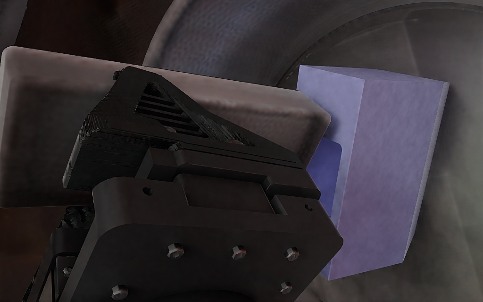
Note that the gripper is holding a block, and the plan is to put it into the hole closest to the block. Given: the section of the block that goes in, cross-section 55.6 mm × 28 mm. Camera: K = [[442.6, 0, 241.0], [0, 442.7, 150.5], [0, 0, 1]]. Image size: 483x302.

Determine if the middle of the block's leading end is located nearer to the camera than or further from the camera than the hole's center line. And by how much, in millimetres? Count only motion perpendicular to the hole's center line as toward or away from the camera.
4.0 mm nearer
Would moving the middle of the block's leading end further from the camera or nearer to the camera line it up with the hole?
Further
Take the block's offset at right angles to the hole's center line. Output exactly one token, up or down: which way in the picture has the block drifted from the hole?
up
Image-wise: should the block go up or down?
Down
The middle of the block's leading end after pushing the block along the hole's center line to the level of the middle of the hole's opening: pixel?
[316, 145]
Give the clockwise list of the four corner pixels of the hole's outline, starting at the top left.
[306, 129], [342, 145], [325, 245], [293, 221]
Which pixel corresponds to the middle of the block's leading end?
[298, 146]
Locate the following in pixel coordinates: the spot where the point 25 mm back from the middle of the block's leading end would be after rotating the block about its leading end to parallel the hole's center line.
[260, 148]
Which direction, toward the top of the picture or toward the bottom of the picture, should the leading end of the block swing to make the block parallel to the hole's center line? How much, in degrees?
4° up
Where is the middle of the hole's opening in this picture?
[315, 186]
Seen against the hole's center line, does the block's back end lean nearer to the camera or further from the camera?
Nearer
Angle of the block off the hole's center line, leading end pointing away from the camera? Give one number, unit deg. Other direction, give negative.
7
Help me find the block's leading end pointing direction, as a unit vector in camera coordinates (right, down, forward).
[0.81, 0.03, 0.59]
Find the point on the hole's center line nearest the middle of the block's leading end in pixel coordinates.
[298, 188]
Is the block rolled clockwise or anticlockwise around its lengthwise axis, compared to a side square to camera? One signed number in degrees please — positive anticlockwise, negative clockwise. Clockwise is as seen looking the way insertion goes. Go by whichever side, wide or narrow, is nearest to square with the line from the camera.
-31
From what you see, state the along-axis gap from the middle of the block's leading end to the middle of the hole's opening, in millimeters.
12.9
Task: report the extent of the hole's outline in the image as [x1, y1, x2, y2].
[293, 129, 342, 245]
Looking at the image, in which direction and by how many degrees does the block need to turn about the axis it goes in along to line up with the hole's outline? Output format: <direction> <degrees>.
counterclockwise 17
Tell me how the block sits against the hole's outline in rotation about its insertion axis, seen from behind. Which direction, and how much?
Clockwise, 17 degrees
